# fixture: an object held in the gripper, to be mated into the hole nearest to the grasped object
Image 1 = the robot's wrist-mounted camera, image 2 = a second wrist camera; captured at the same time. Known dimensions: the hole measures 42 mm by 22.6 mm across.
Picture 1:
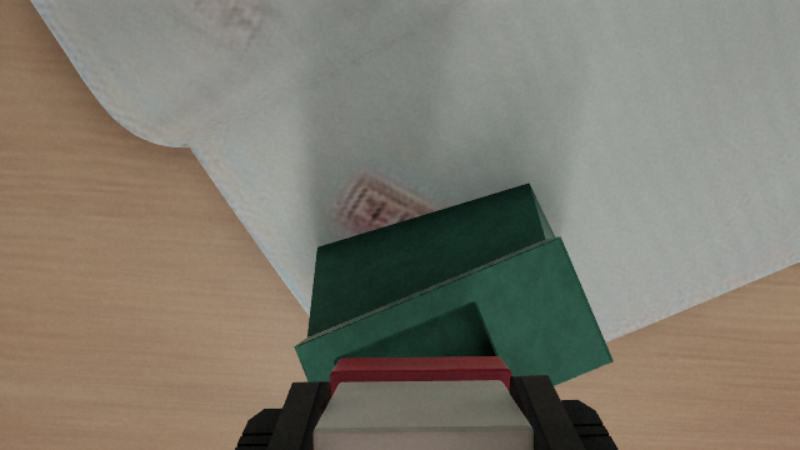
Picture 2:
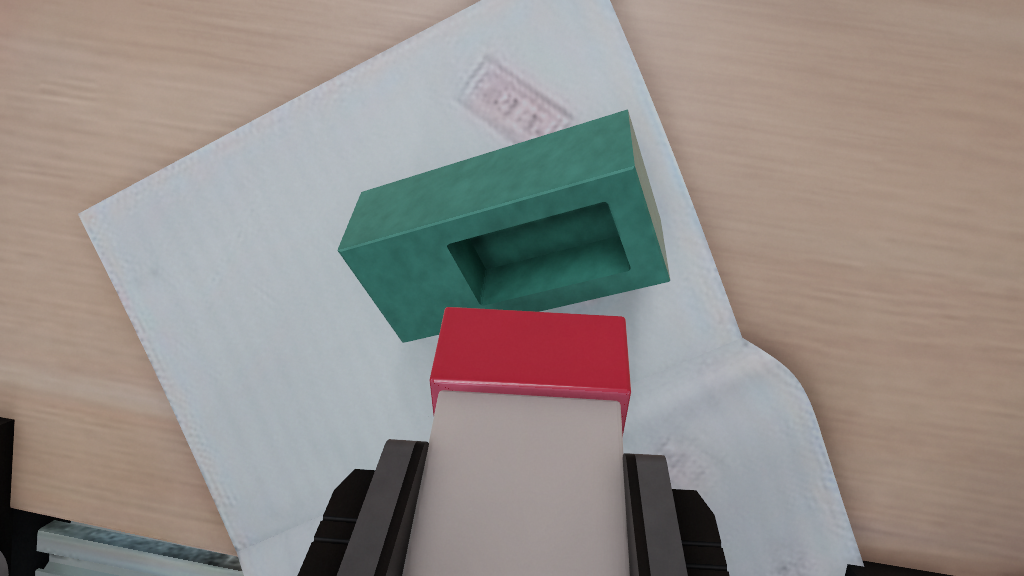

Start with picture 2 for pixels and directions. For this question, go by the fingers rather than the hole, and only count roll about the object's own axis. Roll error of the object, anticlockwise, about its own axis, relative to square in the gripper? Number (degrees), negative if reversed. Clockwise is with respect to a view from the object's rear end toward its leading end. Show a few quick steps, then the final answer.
Across its leading end, its midline runs from (447, 335) to (620, 345)
Square in the fingers, that would run from (447, 336) to (621, 344)
So it's rolled about 1° clockwise
Answer: -1

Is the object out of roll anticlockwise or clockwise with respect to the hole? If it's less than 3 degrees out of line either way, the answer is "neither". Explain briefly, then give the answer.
Across its leading end, its midline runs from (447, 335) to (620, 345)
Matched to the hole, that would run from (454, 357) to (618, 322)
So it's rolled about 22° clockwise
Answer: clockwise

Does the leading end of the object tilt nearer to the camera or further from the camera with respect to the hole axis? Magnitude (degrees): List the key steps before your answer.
If it were straight, the object would be seen about 47° from end-on
It's seen about 46° from end-on
Its rear end leans 47 - 46 = 1° nearer to the camera, so its leading end points further from the camera
Answer: further, 1 degree

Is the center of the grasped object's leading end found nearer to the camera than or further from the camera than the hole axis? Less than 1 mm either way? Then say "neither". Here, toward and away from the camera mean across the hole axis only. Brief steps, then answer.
Leading end at (533, 340), hole at (539, 257)
Gap along the axis ≈ 31.1 mm
Pushed straight in, it lands at (539, 250)
Its miss has a component of 7.1 px nearer to the camera
Scale that way ≈ 3.06 px/mm
Offset = 7.1 / 3.06 = 2.3 mm
Answer: nearer
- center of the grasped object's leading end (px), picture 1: (420, 396)
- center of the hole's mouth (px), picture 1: (419, 368)
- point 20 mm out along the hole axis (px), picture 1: (419, 379)
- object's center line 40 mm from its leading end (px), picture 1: (422, 436)
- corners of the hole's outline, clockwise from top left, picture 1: (332, 359), (475, 300), (507, 378), (363, 437)
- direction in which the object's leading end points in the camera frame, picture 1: [0.02, 0.02, 1.00]
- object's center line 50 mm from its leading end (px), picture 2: (518, 562)
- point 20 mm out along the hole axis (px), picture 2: (535, 312)
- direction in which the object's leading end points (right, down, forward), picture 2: [0.07, -0.66, 0.75]
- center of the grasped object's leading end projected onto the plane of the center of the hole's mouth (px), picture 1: (420, 377)
